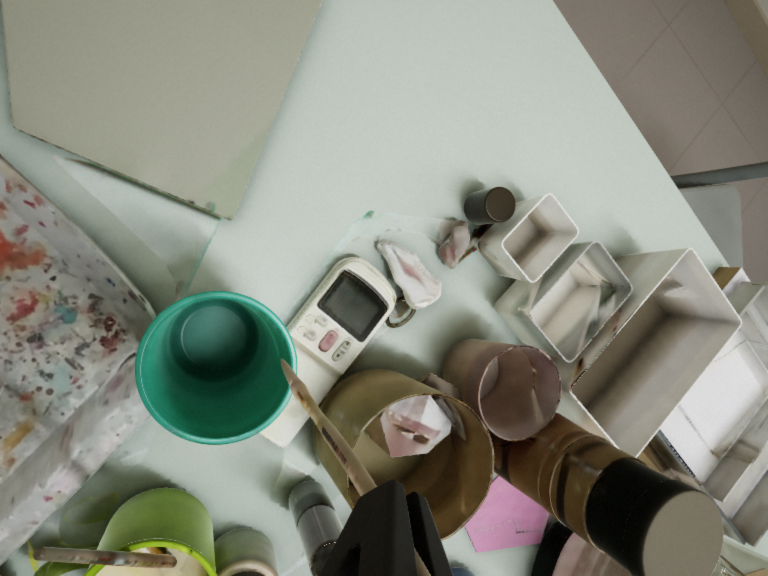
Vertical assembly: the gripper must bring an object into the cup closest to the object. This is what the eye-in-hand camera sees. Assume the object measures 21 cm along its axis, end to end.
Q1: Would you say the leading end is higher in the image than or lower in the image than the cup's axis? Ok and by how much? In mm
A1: higher, 4.7 mm
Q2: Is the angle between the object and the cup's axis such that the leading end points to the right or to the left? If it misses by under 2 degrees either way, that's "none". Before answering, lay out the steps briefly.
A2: Leading end at (283, 361)
50 mm back along its center line: (298, 384)
If it were straight, that would be at (297, 382)
The difference has a component of 0.1 px to the right
At about 2.17 px/mm, that's 0.1 / 2.17 = 0.0 mm
Its back end leans asin(0.0 / 50) = 0° that way
Final answer: none
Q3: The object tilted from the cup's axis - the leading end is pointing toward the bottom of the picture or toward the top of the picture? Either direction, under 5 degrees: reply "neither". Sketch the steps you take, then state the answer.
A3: Leading end at (283, 361)
50 mm back along its center line: (298, 384)
If it were straight, that would be at (297, 382)
The difference has a component of 1.8 px toward the bottom of the picture
At about 2.13 px/mm, that's 1.8 / 2.13 = 0.8 mm
Its back end leans asin(0.8 / 50) = 1° that way, so its leading end points toward the top of the picture
Final answer: neither
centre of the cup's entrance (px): (219, 369)
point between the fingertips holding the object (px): (392, 494)
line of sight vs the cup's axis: 12 degrees
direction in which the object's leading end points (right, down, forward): [-0.31, -0.08, 0.95]
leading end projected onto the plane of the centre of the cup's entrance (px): (280, 357)
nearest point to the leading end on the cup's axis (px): (220, 374)
